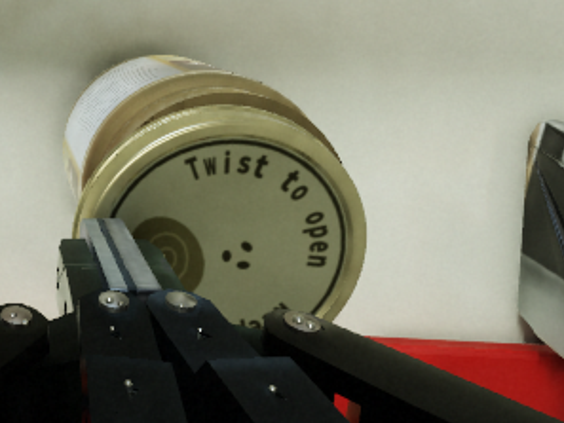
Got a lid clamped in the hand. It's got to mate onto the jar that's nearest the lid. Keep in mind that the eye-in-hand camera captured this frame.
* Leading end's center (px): [210, 237]
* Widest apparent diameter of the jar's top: 251 px
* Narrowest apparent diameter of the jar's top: 230 px
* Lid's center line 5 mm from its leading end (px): [217, 246]
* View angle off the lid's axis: 32°
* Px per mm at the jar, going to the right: 3.8
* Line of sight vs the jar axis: 25°
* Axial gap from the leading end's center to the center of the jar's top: 8 mm
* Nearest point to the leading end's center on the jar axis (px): [233, 220]
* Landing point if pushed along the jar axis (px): [201, 227]
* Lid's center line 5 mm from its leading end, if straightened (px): [216, 244]
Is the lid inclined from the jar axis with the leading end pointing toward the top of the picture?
Yes
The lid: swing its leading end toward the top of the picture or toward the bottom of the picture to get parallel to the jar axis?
Down
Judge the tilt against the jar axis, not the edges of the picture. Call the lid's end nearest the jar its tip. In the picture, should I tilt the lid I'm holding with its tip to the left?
No
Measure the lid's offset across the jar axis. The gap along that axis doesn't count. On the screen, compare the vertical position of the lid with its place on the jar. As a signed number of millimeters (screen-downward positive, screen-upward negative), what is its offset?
+5 mm
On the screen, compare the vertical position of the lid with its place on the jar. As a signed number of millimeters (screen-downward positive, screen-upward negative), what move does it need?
-5 mm
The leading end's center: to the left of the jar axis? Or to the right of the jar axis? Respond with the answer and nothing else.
Left
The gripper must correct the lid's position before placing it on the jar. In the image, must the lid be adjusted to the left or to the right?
To the right
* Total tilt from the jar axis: 6°
